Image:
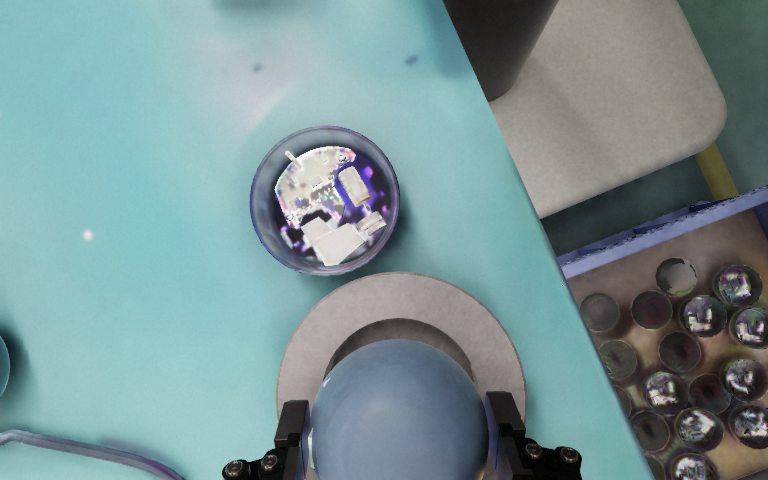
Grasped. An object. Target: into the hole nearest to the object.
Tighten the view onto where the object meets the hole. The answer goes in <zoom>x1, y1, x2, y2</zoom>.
<zoom>280, 140, 620, 480</zoom>
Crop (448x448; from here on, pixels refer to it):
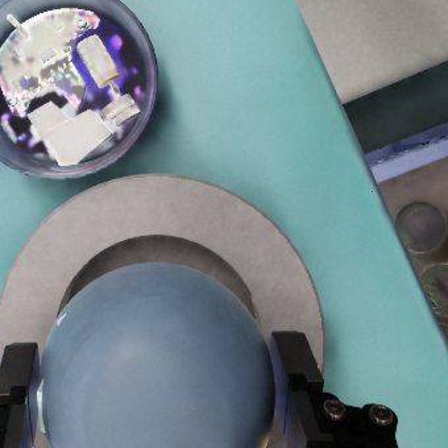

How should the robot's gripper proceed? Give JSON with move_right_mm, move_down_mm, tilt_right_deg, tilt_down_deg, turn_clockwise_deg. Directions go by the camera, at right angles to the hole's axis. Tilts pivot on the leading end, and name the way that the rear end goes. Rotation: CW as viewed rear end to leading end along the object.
{"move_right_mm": -0.4, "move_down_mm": -3.9, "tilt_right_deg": -4, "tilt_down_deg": 0, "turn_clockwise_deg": 0}

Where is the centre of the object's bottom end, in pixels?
(155, 379)

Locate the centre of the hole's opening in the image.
(157, 339)

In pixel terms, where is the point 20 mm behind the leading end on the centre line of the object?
(158, 404)

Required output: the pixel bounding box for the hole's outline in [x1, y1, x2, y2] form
[54, 235, 262, 446]

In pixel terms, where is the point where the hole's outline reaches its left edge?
(54, 338)

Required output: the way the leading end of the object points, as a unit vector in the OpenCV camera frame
[-0.01, 0.07, 1.00]

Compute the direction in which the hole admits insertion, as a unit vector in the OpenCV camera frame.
[0.07, 0.06, 1.00]

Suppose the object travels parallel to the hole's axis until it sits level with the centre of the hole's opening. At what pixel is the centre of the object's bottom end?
(158, 353)

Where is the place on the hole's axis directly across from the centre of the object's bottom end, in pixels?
(154, 364)
